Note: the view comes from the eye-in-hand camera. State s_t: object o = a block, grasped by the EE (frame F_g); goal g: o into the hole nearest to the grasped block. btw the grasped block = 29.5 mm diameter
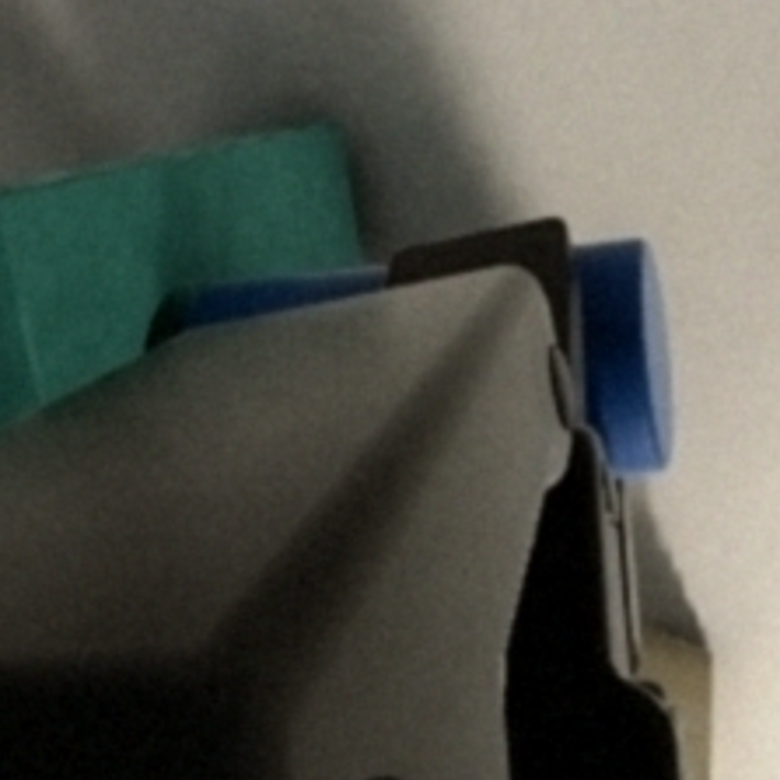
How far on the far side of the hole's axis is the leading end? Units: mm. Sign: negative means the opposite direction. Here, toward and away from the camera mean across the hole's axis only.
2.2
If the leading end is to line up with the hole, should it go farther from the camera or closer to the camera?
closer
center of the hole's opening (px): (202, 389)
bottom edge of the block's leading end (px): (234, 491)
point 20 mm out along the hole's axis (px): (332, 382)
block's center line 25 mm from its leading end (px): (392, 377)
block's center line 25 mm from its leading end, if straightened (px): (392, 377)
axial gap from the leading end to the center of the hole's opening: 2.6 mm
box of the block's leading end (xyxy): [170, 283, 274, 492]
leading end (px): (226, 387)
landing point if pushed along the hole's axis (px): (210, 388)
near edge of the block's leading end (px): (170, 390)
